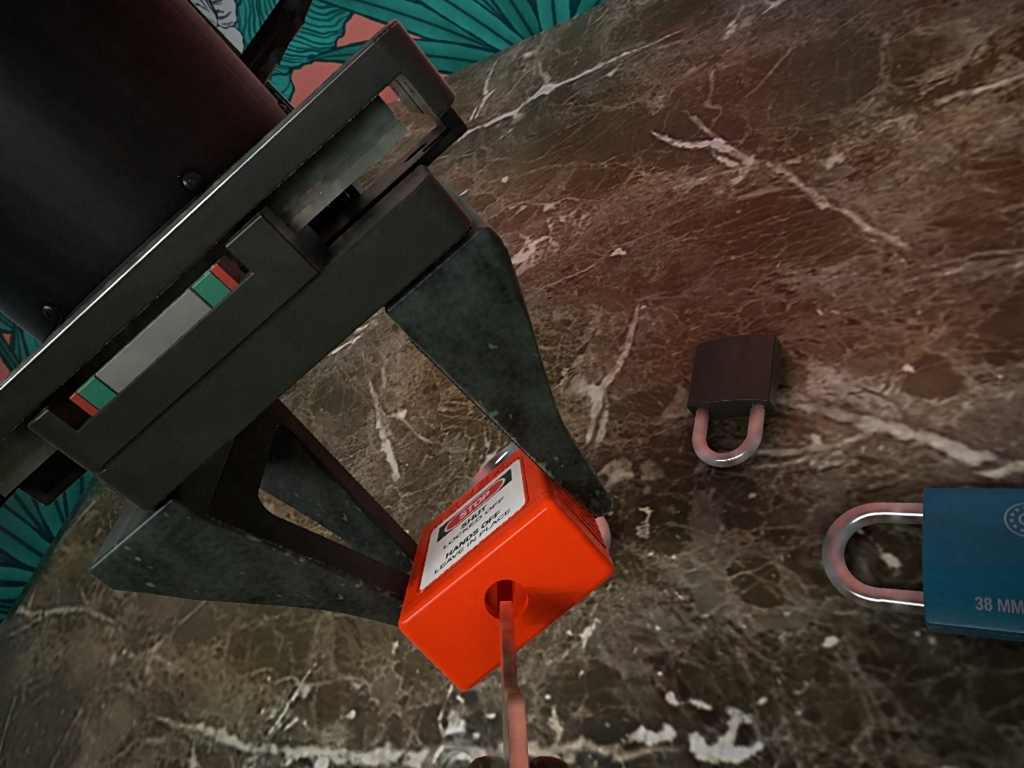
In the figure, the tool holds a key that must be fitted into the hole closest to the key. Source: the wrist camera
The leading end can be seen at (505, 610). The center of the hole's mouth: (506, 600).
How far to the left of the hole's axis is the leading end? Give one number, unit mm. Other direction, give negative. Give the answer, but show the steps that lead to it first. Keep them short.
Leading end at (505, 610), hole at (506, 600)
Gap along the axis ≈ 4.4 mm
Pushed straight in, it lands at (505, 598)
Its miss has a component of 1.1 px to the left
Scale that way ≈ 5.29 px/mm
Offset = 1.1 / 5.29 = 0.2 mm
Answer: 0.2
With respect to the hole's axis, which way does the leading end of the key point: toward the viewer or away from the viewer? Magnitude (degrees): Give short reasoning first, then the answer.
If it were straight, the key would be seen about 29° from end-on
It's seen about 31° from end-on
Its tail end leans 31 - 29 = 2° away from the viewer, so its leading end points toward the viewer
Answer: 2 degrees toward
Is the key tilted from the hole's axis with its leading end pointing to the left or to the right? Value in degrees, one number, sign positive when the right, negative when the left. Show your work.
Leading end at (505, 610)
30 mm back along its center line: (511, 726)
If it were straight, that would be at (510, 719)
The difference has a component of 0.5 px to the right
At about 7.13 px/mm, that's 0.5 / 7.13 = 0.1 mm
Its tail end leans asin(0.1 / 30) = 0° that way
Answer: 0
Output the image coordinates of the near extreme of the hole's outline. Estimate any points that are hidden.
(505, 579)
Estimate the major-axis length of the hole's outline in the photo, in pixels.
44
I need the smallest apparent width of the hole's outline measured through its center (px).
41
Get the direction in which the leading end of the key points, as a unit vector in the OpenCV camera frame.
[-0.04, -0.22, 0.97]
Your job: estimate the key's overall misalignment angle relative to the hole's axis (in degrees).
2
